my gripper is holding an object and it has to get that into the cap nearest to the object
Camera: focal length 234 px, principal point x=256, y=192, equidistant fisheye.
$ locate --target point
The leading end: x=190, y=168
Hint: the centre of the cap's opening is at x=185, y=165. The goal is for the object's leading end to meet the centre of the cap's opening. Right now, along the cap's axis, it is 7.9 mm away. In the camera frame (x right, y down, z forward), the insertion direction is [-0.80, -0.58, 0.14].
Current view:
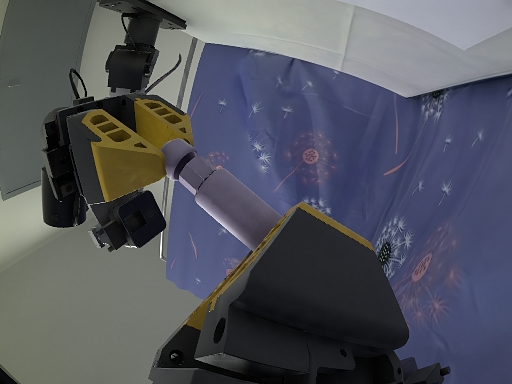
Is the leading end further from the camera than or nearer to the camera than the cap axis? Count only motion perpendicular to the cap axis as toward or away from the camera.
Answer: Nearer
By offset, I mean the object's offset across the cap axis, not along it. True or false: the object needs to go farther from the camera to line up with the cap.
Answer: True
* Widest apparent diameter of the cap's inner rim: 33 px
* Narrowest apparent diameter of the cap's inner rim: 14 px
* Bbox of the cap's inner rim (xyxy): [173, 151, 196, 179]
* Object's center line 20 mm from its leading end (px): x=220, y=194
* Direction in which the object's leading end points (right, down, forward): [-0.77, -0.64, 0.06]
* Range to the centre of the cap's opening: 13.0 cm
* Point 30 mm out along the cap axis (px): x=227, y=197
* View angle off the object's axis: 71 deg
